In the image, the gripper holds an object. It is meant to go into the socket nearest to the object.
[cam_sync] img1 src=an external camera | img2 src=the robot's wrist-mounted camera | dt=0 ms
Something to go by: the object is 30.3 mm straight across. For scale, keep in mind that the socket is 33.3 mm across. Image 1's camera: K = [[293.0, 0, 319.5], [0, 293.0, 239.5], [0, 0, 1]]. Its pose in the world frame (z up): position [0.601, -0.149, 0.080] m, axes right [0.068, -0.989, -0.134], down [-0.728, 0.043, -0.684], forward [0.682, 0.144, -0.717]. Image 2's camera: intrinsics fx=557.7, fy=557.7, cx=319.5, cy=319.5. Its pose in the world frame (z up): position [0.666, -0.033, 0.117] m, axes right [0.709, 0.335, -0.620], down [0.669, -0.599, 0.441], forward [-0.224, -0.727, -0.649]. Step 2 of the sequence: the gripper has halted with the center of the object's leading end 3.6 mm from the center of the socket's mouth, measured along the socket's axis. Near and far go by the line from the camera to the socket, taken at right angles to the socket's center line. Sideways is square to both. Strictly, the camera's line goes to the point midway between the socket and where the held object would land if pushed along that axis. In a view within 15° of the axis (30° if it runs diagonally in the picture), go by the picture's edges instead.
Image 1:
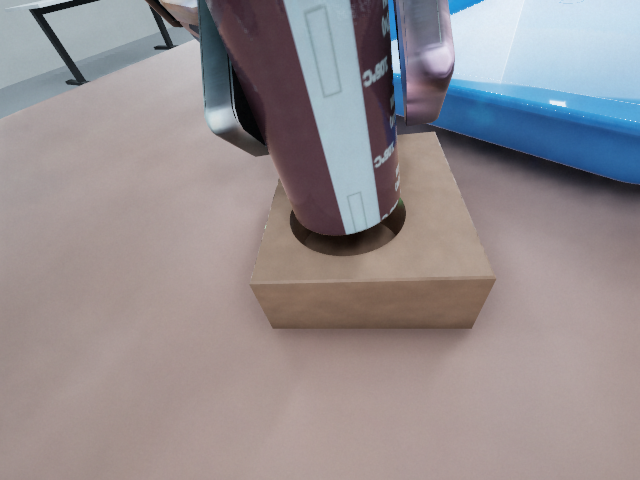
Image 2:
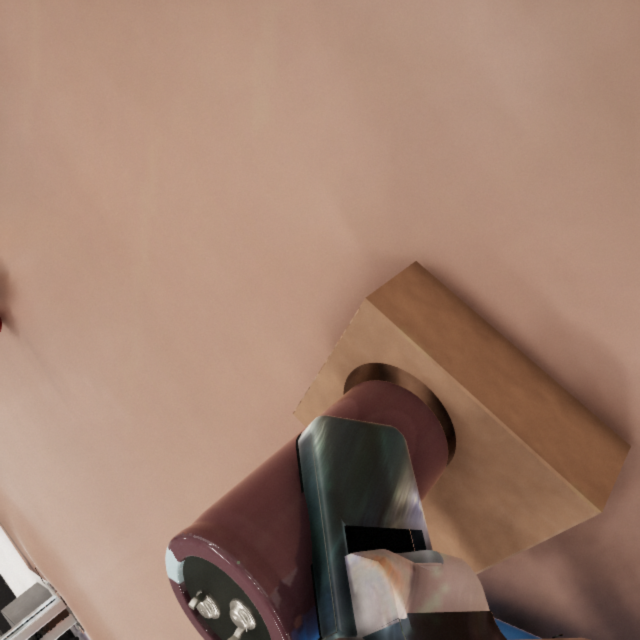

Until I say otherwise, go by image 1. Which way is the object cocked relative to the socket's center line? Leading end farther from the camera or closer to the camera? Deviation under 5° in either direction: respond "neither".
neither
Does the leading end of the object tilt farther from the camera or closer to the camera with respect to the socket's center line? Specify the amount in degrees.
0°
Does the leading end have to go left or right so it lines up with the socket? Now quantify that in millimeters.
Left, 0.3 mm
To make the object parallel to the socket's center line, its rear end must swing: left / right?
Right
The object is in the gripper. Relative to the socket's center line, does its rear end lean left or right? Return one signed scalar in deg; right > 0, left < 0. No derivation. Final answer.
-6
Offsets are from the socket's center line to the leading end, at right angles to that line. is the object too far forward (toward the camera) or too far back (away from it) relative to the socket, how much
too far back, 1.7 mm
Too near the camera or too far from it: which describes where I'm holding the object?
Too far from it.
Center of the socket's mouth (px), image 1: (346, 212)
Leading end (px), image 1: (345, 198)
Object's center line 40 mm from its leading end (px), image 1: (307, 36)
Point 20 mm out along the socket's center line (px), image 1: (340, 149)
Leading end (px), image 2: (393, 432)
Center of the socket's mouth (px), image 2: (396, 419)
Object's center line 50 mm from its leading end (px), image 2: (261, 571)
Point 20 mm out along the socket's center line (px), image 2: (350, 467)
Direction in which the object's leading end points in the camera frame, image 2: [0.58, -0.37, 0.72]
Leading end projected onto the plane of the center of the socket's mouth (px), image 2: (400, 424)
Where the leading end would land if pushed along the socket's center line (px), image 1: (346, 208)
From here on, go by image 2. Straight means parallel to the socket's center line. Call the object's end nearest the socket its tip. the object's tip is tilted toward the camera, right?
no
